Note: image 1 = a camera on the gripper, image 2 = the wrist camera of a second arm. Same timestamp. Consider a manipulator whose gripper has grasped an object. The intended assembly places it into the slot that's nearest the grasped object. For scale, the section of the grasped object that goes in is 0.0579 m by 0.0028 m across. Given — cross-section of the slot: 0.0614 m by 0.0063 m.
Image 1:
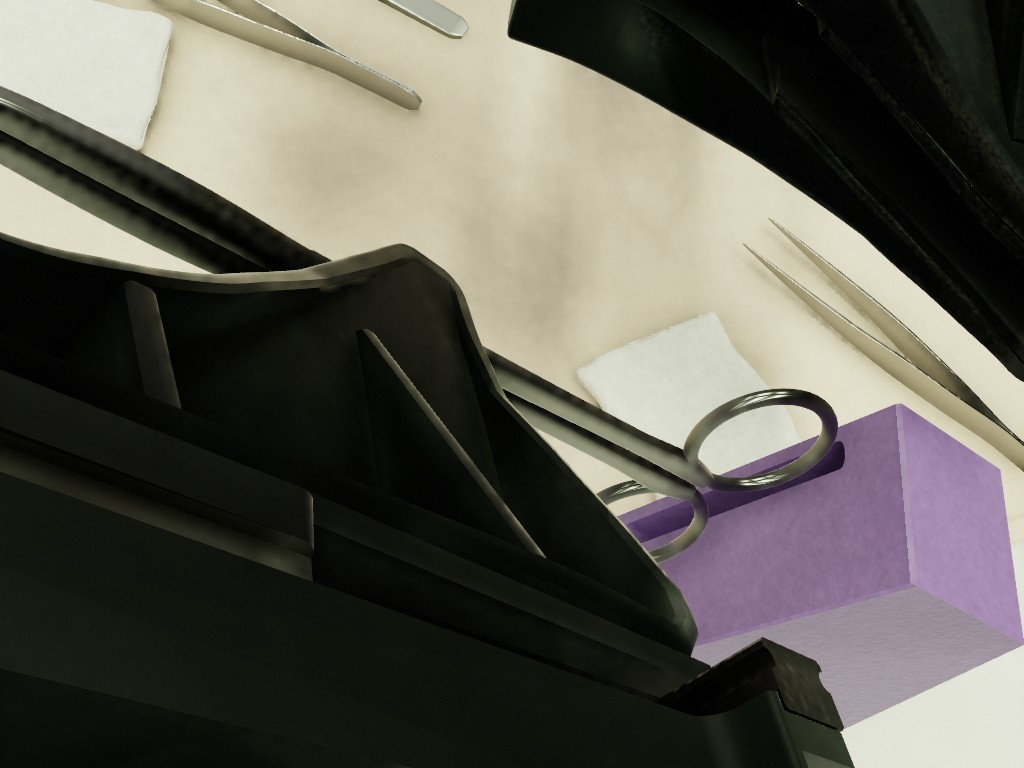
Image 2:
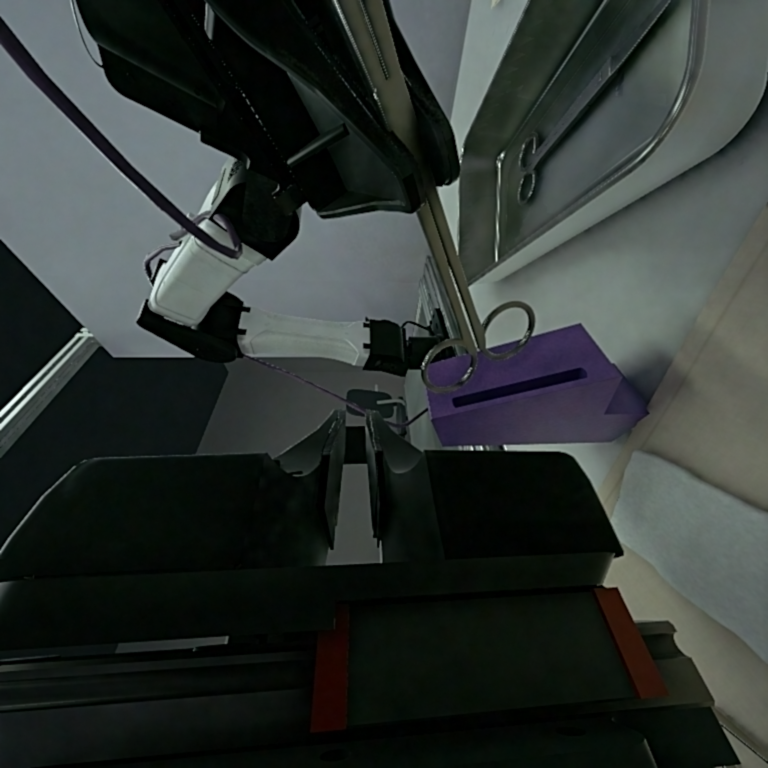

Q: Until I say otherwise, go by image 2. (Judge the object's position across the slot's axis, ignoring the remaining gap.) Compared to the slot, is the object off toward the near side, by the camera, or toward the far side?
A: Toward the far side, 5.8 mm.
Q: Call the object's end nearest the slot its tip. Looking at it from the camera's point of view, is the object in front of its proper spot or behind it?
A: behind
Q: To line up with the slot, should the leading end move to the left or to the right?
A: Right
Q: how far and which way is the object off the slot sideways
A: 13.4 mm left
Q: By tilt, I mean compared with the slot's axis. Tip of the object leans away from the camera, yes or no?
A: No
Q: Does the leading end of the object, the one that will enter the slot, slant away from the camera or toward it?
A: toward
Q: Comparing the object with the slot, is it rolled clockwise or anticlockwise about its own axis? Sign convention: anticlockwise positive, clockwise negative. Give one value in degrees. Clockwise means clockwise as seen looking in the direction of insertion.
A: 18
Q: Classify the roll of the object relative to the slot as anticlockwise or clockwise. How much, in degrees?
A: 18° anticlockwise
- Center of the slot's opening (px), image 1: [723, 499]
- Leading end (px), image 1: [741, 509]
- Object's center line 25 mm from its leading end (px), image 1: [664, 469]
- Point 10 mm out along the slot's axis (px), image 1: [690, 481]
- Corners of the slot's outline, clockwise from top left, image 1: [623, 525], [844, 438], [845, 467], [621, 550]
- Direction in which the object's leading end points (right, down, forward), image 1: [0.69, 0.36, 0.63]
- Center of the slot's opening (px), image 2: [515, 388]
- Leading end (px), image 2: [485, 371]
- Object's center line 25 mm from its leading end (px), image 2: [472, 333]
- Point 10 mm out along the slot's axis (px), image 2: [516, 375]
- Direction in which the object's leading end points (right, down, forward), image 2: [0.46, 0.62, 0.64]
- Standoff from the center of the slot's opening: 0.0075 m
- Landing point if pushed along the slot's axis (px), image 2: [486, 380]
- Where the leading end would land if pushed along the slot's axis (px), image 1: [767, 522]
